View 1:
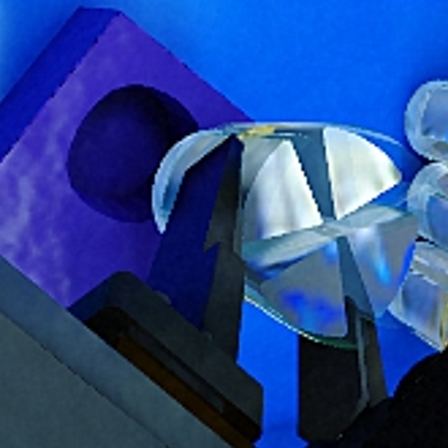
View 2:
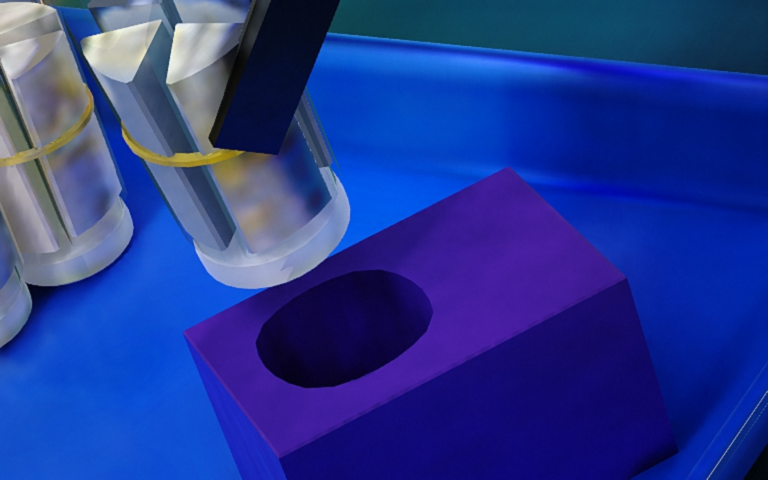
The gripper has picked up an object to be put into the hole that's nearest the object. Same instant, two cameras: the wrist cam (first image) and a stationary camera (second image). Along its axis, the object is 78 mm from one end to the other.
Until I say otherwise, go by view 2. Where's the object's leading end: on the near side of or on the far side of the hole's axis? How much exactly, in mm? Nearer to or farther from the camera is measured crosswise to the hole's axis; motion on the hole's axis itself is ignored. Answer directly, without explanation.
17.5 mm to the far side
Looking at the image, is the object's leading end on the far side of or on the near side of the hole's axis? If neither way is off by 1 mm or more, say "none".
Far side
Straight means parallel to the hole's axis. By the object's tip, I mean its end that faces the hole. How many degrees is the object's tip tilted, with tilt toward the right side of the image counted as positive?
4°
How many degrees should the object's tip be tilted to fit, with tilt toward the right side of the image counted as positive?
-4°
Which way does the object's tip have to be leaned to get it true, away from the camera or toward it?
Toward
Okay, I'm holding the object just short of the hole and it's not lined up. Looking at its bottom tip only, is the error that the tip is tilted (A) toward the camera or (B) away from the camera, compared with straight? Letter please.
B
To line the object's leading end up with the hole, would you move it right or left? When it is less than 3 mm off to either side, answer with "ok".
Right
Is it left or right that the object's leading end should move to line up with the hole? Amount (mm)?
6.9 mm right
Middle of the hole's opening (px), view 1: (136,153)
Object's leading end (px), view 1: (210,192)
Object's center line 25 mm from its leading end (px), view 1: (246,203)
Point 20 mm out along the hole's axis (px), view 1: (158,168)
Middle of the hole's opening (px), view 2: (343,327)
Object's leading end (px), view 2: (277,234)
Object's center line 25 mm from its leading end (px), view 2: (239,157)
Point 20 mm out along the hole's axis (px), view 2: (318,259)
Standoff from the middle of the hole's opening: 18.7 mm
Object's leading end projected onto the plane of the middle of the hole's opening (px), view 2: (300,297)
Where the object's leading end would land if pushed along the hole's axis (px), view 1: (187,178)
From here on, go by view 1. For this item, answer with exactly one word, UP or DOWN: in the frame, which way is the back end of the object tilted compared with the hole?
UP
